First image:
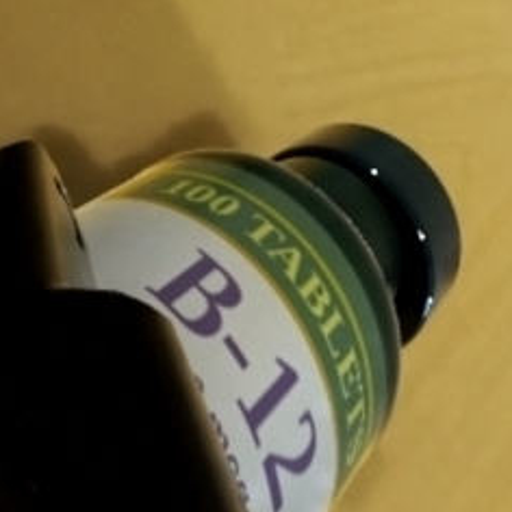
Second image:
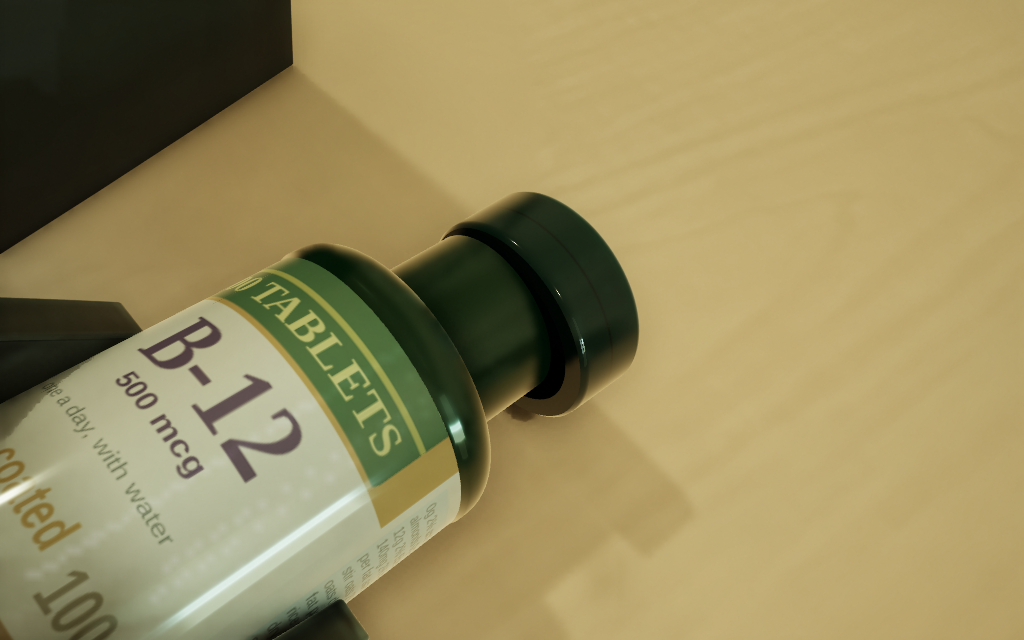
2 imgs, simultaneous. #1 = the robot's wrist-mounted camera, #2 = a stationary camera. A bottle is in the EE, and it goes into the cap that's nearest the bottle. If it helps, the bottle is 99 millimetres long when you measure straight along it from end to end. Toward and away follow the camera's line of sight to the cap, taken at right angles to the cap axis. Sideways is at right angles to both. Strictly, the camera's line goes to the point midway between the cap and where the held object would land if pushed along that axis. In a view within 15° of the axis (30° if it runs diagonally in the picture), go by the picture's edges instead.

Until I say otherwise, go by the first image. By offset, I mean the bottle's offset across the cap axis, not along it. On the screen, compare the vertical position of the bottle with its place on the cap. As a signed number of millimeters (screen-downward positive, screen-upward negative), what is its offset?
-2.5 mm
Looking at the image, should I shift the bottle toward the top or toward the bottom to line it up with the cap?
Shift it toward the bottom of the image.
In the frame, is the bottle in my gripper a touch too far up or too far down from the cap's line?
up
